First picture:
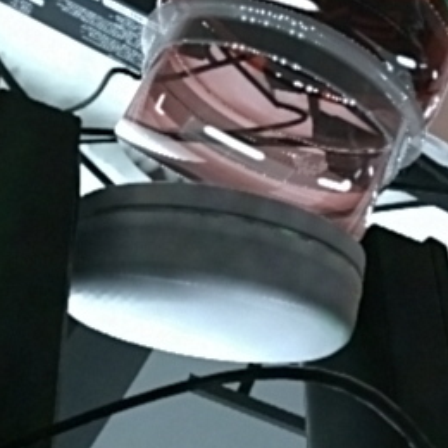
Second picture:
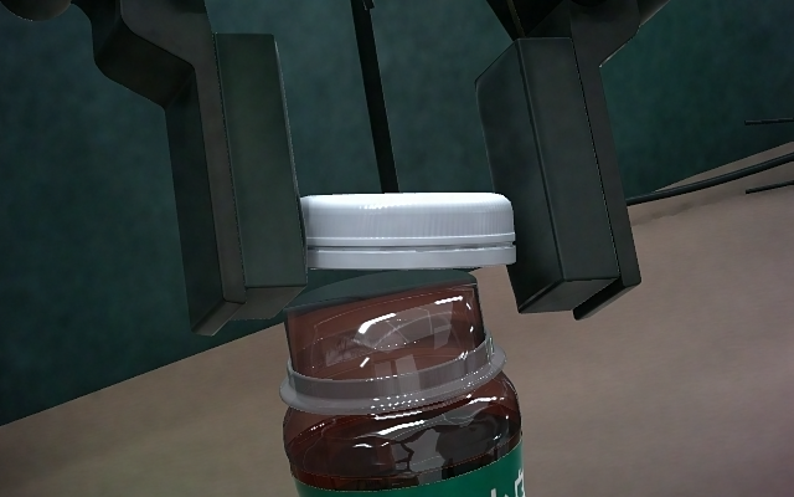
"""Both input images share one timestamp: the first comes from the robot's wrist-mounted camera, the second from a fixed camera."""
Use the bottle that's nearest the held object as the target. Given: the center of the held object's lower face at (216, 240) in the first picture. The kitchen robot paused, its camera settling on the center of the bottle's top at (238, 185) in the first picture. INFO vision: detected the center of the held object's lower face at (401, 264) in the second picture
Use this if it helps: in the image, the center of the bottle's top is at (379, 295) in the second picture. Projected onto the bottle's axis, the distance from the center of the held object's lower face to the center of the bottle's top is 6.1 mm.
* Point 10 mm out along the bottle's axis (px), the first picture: (208, 252)
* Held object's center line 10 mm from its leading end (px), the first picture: (204, 312)
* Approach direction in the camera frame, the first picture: [0.36, -0.84, 0.40]
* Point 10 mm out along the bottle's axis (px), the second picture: (370, 241)
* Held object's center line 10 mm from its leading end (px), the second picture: (400, 207)
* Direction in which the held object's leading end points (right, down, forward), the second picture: [0.02, 1.00, 0.04]
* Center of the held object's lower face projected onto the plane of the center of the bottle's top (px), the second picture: (407, 297)
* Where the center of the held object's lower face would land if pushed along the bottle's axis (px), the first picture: (234, 201)

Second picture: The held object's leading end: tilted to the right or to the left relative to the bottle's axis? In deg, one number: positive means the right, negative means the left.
-8.3

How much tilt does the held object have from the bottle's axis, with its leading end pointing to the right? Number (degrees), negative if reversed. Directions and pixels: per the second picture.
-8.3

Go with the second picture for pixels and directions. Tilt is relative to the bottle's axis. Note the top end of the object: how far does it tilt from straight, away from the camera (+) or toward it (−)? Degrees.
11.0°

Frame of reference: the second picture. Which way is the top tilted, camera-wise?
Away from the camera.

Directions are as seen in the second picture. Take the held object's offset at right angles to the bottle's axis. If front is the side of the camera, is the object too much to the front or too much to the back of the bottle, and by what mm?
Too much to the front, 4.4 mm.

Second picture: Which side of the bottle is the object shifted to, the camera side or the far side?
The camera side, 4.4 mm.

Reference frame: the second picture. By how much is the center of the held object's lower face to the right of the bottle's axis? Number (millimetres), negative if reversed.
4.8

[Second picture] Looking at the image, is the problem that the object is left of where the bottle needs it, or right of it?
It's right of it.

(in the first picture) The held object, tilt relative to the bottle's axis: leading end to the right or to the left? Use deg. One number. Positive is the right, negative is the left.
-13.6
